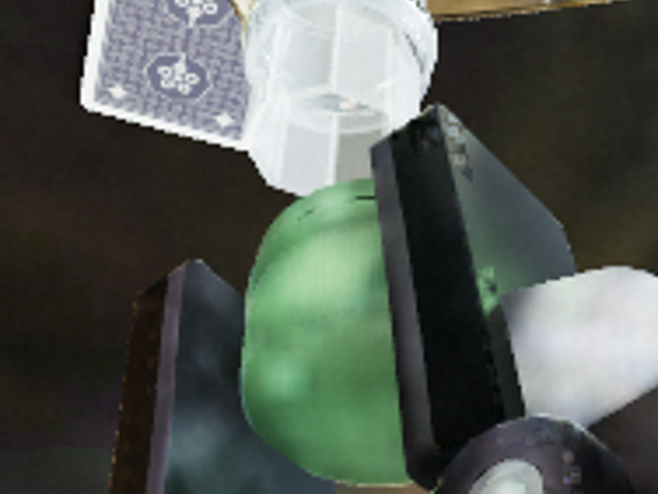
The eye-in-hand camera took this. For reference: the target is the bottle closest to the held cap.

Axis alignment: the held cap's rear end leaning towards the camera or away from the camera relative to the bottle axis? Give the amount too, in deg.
towards, 14°
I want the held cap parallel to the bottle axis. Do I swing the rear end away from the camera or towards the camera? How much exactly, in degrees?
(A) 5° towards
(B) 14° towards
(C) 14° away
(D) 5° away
C
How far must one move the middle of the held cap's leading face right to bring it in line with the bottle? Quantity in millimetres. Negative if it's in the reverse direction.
-6
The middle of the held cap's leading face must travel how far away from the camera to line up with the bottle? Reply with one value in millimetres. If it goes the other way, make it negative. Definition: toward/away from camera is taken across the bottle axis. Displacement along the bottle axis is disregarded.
2
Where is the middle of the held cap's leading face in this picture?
(378, 274)
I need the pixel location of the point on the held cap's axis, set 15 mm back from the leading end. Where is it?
(381, 379)
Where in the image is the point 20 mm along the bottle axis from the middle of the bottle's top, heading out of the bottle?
(318, 286)
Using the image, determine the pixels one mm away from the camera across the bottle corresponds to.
5.8
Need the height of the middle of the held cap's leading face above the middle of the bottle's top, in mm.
20 mm
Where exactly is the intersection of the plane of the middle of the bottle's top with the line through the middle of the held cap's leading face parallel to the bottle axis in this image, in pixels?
(382, 138)
